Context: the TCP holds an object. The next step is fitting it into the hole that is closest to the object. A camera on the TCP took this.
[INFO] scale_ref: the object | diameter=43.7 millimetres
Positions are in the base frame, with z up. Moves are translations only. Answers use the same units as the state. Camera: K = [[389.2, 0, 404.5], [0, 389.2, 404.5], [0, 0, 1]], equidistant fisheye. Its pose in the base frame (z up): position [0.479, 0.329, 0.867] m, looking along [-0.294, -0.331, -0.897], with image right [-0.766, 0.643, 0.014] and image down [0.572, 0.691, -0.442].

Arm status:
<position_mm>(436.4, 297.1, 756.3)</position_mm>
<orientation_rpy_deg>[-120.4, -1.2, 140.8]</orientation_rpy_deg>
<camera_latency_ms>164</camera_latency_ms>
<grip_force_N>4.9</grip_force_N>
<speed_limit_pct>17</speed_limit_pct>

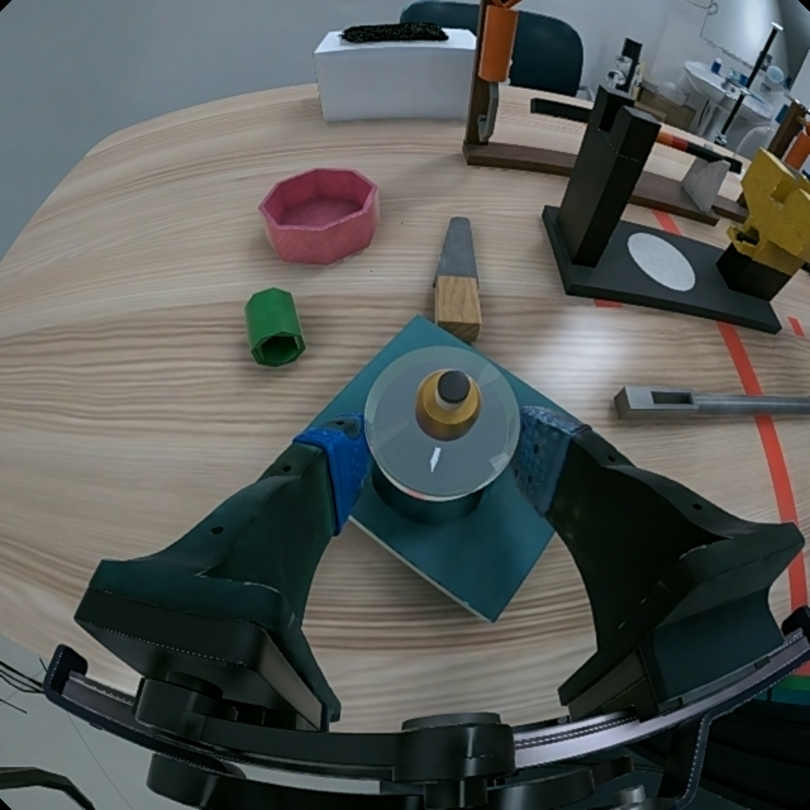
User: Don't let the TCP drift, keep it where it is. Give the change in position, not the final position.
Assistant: (0.0, 0.0, 0.0)
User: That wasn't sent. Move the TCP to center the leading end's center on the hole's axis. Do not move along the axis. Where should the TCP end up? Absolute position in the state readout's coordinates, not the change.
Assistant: (440.6, 300.7, 756.3)
